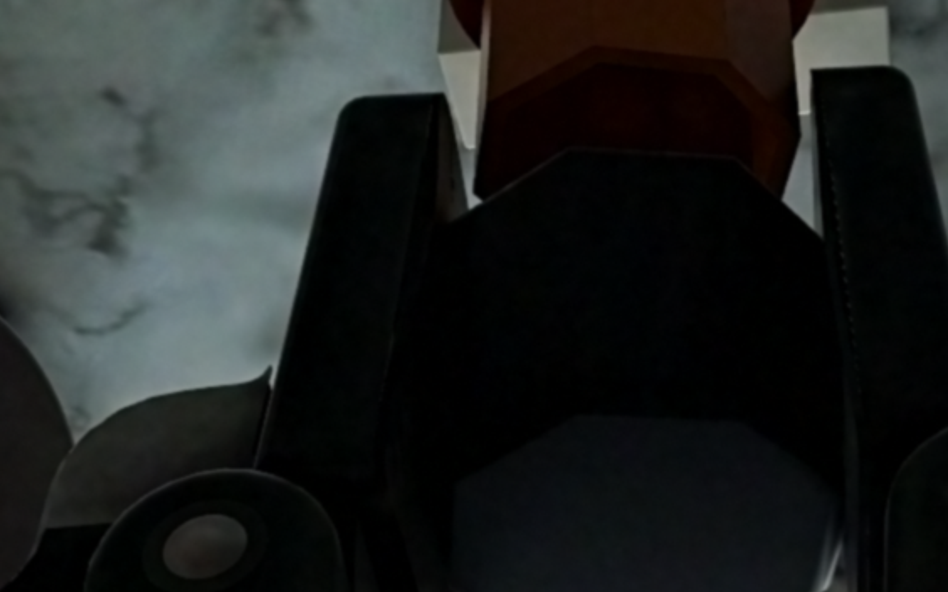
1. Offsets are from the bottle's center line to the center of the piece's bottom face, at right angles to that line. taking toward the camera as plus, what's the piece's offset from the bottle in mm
-6.6 mm
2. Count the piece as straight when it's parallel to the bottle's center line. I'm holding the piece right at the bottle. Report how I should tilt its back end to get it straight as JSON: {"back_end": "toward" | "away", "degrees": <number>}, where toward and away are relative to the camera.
{"back_end": "away", "degrees": 4}
